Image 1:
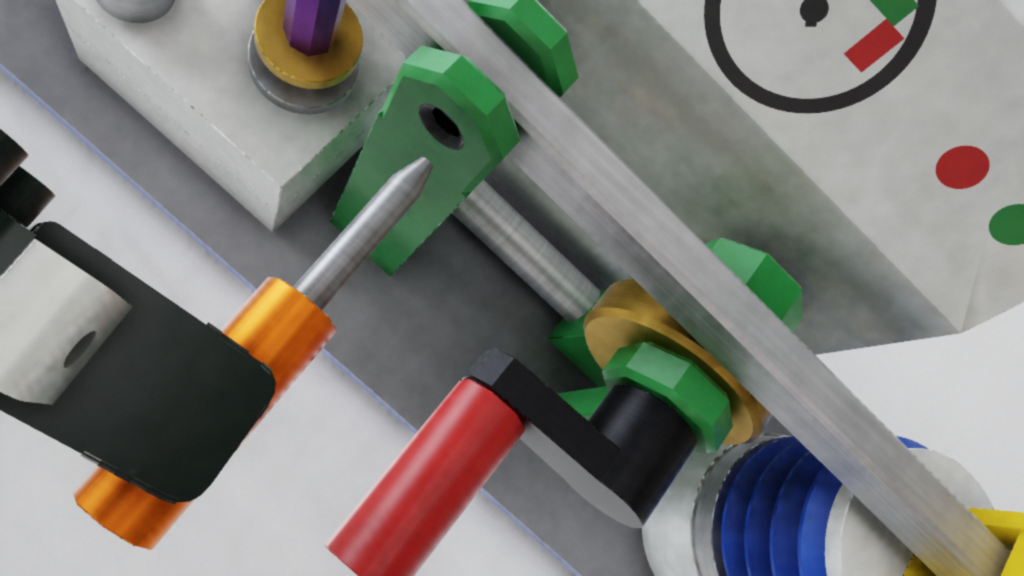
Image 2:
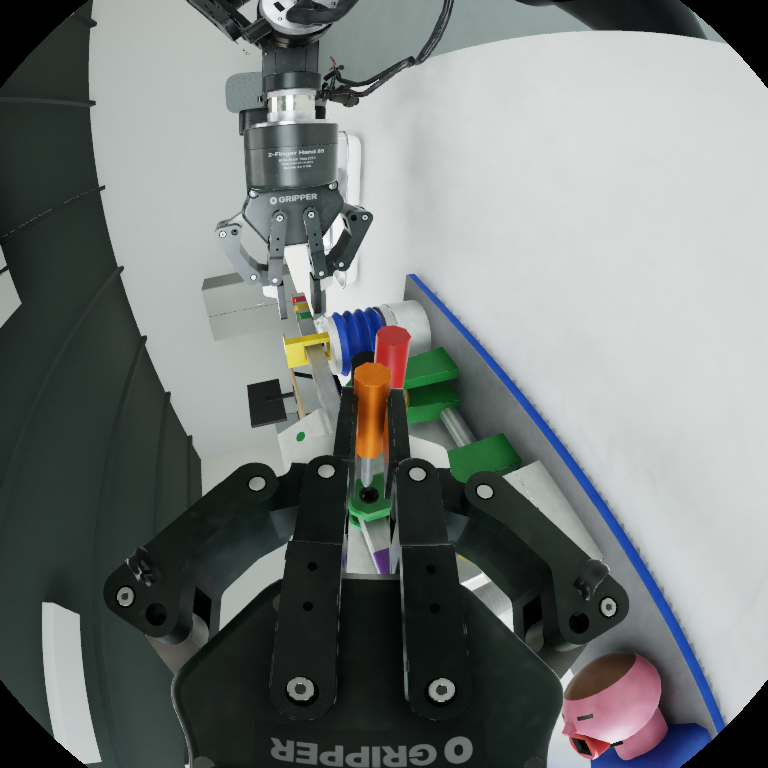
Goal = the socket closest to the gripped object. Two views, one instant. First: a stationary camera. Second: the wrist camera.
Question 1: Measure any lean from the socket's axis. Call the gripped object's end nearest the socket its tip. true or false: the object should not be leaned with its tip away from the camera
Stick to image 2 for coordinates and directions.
false
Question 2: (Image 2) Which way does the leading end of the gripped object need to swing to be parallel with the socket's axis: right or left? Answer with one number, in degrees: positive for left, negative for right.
0.5
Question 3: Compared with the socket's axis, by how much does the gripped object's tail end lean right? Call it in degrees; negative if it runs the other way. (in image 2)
-0.5
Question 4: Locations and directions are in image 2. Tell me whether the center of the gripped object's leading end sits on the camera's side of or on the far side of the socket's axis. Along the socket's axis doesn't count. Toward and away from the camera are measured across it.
Far side
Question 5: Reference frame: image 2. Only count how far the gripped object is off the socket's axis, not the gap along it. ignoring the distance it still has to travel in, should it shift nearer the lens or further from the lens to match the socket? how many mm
nearer the lens, 2.2 mm
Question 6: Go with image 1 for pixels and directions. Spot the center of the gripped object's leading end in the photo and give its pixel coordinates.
(426, 162)
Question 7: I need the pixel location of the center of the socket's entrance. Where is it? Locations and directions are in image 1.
(441, 127)
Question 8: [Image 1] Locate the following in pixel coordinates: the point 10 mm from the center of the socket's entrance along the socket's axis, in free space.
(405, 163)
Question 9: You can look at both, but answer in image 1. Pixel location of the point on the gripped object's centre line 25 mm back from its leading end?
(335, 266)
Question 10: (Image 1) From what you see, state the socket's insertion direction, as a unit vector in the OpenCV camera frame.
[0.61, -0.71, 0.36]
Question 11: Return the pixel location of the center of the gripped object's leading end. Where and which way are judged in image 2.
(366, 484)
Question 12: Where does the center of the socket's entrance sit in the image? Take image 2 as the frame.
(369, 495)
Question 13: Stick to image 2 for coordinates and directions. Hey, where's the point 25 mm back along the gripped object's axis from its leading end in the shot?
(367, 457)
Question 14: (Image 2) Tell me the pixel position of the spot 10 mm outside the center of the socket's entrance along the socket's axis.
(369, 486)
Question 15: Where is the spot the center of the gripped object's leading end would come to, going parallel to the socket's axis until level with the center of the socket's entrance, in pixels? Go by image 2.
(365, 491)
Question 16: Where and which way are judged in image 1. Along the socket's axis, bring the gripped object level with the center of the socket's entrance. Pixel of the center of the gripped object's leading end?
(453, 136)
